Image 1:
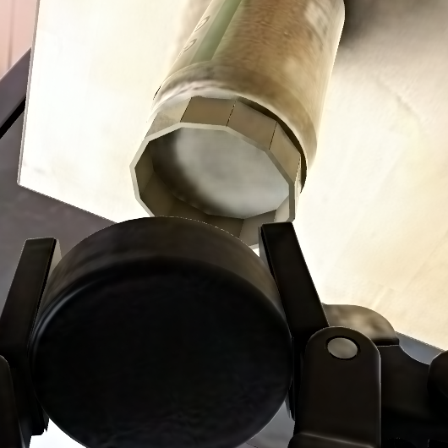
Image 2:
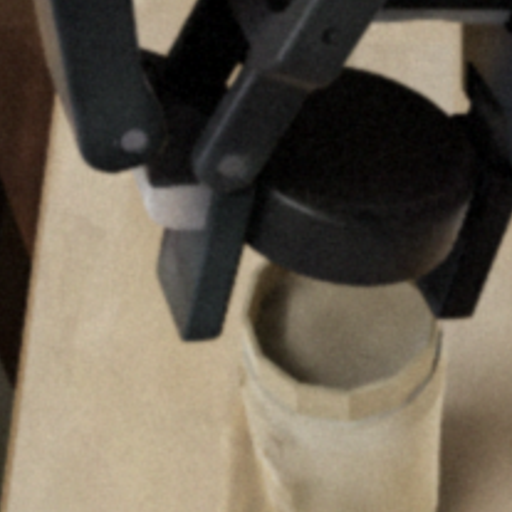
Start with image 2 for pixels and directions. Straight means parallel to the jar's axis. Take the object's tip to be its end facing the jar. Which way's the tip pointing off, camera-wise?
Toward the camera.

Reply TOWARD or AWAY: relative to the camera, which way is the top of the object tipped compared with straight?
AWAY

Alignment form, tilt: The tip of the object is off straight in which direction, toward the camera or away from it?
The tip is off straight by 18° toward the camera.

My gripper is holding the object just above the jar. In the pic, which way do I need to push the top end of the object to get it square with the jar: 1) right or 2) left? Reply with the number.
2

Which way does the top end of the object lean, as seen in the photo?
Right
